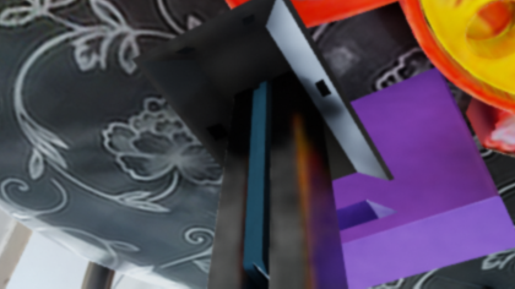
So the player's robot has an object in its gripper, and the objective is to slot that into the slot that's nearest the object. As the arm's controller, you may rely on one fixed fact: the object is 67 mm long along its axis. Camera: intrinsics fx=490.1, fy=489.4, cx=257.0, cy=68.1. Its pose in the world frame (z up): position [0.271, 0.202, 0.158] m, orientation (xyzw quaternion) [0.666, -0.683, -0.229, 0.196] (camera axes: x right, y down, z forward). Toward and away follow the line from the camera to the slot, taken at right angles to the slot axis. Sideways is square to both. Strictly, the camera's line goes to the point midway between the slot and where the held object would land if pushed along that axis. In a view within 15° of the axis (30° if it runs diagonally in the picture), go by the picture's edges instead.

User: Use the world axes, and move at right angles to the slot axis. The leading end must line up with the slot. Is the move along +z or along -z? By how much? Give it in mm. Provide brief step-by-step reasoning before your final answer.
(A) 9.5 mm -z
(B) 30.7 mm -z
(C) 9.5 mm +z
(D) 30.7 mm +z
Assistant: Move right ≈ -2.5 mm, along [0.43, -0.80, -0.41]
Move farther from the camera ≈ 11.6 mm, along [-0.20, 0.36, -0.91]
z: -2.5 × -0.41 + 11.6 × -0.91 = -9.5 mm
Final answer: A
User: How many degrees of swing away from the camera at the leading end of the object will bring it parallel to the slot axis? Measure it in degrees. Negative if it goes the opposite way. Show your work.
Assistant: If it were straight, the object would be seen about 46° from end-on
It's seen about 46° from end-on
Its tail end leans 46 - 46 = 0°
Final answer: 0
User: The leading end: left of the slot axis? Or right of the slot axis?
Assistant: right
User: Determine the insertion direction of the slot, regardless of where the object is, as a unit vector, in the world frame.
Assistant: [-0.88, -0.48, 0.00]
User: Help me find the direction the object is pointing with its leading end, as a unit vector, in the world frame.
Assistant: [-0.89, -0.46, 0.02]
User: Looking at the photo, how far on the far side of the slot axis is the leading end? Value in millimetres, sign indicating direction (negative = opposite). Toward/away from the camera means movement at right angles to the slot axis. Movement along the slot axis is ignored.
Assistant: -11.6
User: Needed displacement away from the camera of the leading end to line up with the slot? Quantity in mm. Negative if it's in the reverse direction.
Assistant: 11.6
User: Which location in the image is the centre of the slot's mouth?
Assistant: (338,219)
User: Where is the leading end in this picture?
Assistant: (326,190)
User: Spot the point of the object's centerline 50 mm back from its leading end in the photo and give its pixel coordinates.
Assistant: (241,67)
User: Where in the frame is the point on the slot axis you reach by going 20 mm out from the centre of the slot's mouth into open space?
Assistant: (312,185)
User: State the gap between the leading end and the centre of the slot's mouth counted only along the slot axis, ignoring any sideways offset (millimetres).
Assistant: 25.6 mm
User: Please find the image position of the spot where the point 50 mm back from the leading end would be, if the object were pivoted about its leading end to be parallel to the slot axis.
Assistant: (238,71)
